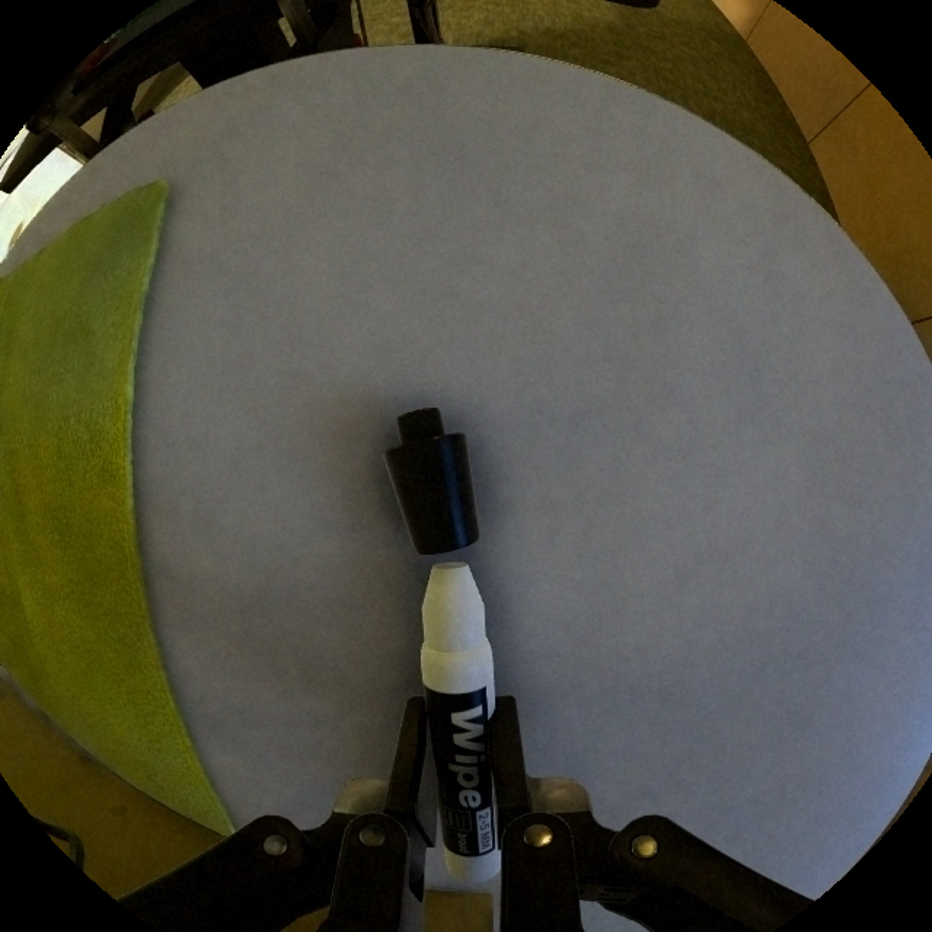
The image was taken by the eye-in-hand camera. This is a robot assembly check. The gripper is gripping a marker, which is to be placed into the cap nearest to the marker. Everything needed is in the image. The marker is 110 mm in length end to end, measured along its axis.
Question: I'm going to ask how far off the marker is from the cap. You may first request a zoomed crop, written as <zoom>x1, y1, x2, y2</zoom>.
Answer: <zoom>350, 480, 620, 750</zoom>
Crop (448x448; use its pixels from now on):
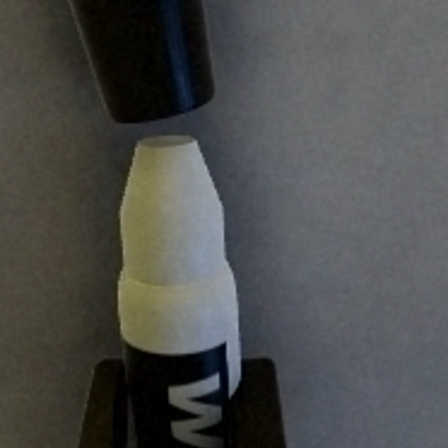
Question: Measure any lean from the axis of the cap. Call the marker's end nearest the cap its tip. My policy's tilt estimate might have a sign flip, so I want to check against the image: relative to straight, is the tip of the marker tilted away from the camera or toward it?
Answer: The tip is tilted away from the camera.
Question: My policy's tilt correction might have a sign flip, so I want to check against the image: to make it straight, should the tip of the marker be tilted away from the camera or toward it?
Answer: The tip should be tilted toward the camera.
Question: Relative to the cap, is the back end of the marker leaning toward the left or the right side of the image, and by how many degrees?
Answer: Toward the left side, 10 degrees
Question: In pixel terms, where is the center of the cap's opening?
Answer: (162, 103)
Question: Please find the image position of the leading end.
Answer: (166, 141)
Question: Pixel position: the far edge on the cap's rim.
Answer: (159, 93)
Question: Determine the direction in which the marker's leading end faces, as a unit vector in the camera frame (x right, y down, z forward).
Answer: [-0.06, -1.00, 0.06]
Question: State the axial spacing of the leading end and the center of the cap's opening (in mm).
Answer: 5 mm
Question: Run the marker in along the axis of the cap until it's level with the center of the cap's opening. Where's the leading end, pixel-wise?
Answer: (157, 105)
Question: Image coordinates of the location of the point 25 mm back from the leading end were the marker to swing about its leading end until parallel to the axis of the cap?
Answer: (205, 294)
